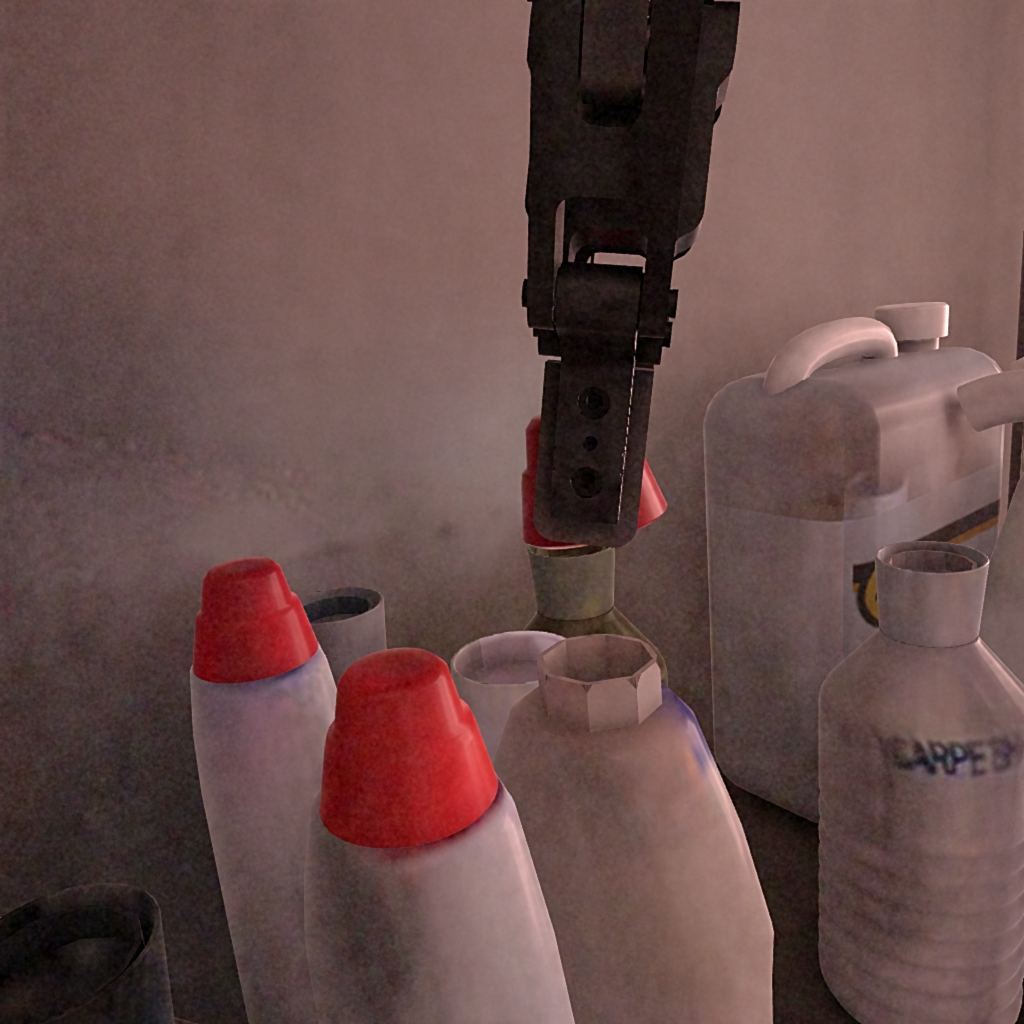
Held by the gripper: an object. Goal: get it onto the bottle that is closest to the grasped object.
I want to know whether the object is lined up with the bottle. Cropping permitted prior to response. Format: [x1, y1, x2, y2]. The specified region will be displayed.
[380, 460, 690, 770]
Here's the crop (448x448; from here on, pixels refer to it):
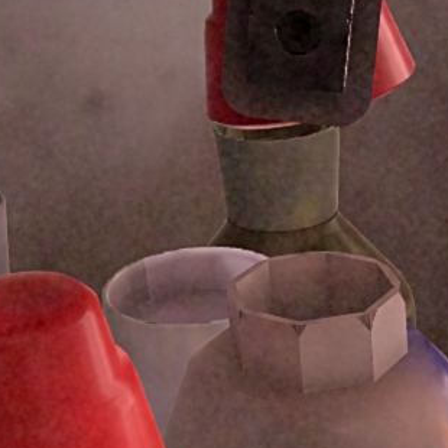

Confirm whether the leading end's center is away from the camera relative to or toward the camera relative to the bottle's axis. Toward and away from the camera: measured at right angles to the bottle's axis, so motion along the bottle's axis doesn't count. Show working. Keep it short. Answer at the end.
Leading end at (310, 93), bottle at (313, 285)
Gap along the axis ≈ 28.1 mm
Pushed straight on, it lands at (321, 251)
Its miss has a component of 33.4 px away from the camera
Scale that way ≈ 2.49 px/mm
Offset = 33.4 / 2.49 = 13.4 mm
Answer: Away

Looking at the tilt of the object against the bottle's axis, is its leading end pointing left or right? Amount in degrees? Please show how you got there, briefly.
Leading end at (310, 93)
10 mm back along its center line: (296, 35)
If it were straight, that would be at (306, 34)
The difference has a component of 10.2 px left
At about 6.16 px/mm, that's 10.2 / 6.16 = 1.7 mm
Its tail end leans asin(1.7 / 10) = 10° that way, so its leading end points right
Answer: Right, 10°

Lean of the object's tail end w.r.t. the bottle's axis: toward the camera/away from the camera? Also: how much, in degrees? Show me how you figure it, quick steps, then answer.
Leading end at (310, 93)
10 mm back along its center line: (296, 35)
If it were straight, that would be at (306, 34)
The difference has a component of 0.3 px away from the camera
At about 1.43 px/mm, that's 0.3 / 1.43 = 0.2 mm
Its tail end leans asin(0.2 / 10) = 1° that way, so its leading end points toward the camera
Answer: Away, 1°
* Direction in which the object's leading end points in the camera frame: [0.25, 0.94, 0.22]
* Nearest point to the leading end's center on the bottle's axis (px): (301, 118)
